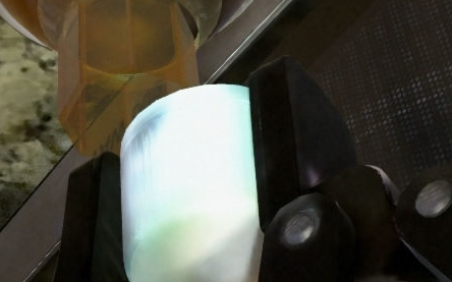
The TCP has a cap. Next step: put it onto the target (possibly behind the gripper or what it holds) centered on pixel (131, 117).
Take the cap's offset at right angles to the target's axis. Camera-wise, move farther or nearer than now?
Farther

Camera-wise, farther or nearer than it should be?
Nearer

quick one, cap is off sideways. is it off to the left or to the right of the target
to the right

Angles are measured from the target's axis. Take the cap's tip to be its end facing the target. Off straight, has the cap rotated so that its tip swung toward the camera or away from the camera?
Toward the camera
